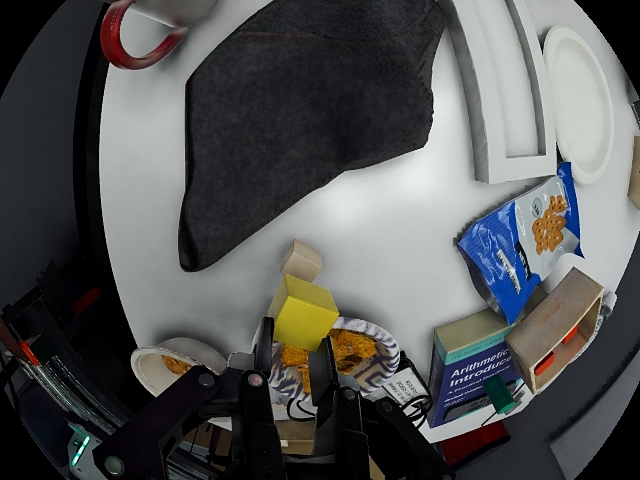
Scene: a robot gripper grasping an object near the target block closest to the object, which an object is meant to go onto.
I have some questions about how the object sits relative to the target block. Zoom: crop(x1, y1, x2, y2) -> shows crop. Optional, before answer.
crop(240, 200, 380, 340)
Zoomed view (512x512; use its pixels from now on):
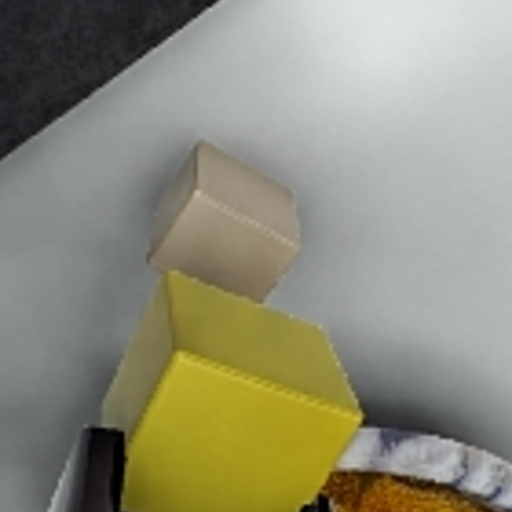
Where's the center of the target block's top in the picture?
(222, 258)
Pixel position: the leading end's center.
(211, 368)
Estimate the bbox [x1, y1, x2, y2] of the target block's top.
[143, 189, 303, 322]
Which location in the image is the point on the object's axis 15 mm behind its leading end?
(217, 414)
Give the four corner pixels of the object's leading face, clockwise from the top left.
(165, 265), (325, 327), (253, 457), (100, 405)
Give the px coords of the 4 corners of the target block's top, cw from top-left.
(193, 189), (303, 250), (250, 322), (143, 266)
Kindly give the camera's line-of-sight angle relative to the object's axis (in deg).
30°
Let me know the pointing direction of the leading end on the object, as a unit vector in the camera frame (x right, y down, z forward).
[-0.14, -0.26, 0.95]
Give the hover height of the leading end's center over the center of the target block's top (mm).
42.4 mm
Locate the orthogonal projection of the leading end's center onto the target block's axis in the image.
(211, 378)
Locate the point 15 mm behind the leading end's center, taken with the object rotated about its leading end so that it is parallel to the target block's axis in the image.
(206, 423)
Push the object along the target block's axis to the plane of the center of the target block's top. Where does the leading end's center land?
(223, 249)
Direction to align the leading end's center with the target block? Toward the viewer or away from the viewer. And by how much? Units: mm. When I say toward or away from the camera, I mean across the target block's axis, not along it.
away, 2.2 mm
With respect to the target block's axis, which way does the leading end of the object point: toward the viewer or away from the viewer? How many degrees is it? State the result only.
away, 7°
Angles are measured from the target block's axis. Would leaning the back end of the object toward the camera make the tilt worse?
Yes
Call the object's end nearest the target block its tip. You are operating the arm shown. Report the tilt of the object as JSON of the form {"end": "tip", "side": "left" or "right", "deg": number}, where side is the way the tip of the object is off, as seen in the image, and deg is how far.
{"end": "tip", "side": "left", "deg": 6}
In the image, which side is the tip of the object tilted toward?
Left
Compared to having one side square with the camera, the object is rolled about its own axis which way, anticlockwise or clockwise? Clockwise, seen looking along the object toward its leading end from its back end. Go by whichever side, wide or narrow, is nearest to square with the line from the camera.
clockwise
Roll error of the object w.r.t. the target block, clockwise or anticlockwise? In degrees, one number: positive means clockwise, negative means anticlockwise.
-6
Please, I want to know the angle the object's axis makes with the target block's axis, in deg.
10°
